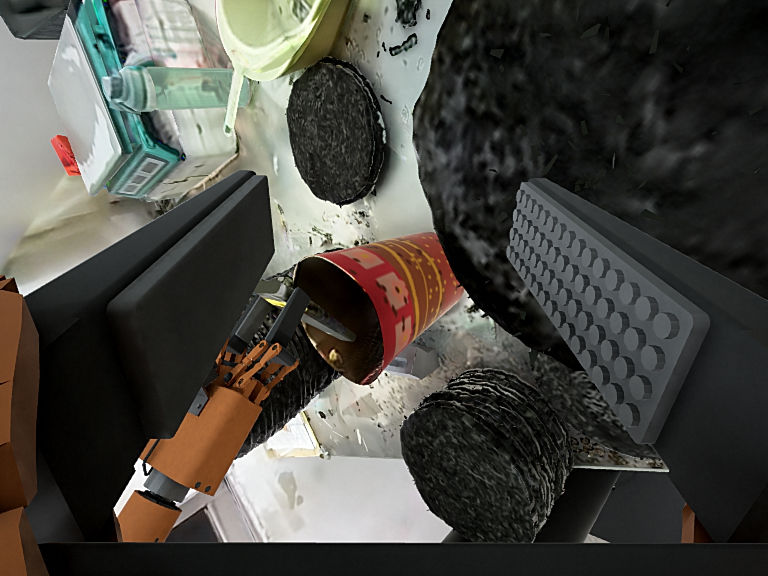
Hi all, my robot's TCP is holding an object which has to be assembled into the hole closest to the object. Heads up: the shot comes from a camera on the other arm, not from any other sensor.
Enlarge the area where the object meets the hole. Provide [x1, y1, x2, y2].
[250, 240, 420, 410]
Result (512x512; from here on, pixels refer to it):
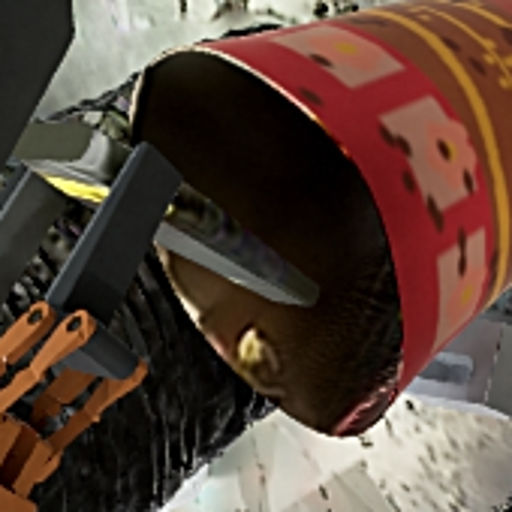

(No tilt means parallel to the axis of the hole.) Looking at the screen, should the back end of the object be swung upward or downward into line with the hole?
downward

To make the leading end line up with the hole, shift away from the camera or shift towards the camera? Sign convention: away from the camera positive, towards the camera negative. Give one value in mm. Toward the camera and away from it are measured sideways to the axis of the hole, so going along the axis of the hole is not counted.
12.6

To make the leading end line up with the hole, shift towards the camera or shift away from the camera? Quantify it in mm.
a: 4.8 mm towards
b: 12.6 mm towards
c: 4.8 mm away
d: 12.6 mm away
d

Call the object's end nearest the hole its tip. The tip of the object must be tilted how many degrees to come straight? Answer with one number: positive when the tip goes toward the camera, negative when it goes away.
+4.0°

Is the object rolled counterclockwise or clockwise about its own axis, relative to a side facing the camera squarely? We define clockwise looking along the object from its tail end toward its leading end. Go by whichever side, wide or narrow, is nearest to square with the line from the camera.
Counterclockwise
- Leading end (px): [294, 292]
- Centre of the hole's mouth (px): [443, 367]
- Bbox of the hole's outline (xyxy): [415, 350, 471, 384]
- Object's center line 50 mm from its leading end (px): [225, 249]
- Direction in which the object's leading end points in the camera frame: [0.50, 0.44, 0.75]
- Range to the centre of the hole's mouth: 66.5 cm

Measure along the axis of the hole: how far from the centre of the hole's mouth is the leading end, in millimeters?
Unclear from this far: roughly 107 to 174 mm. A closer look would help.
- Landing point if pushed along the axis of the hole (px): [461, 374]
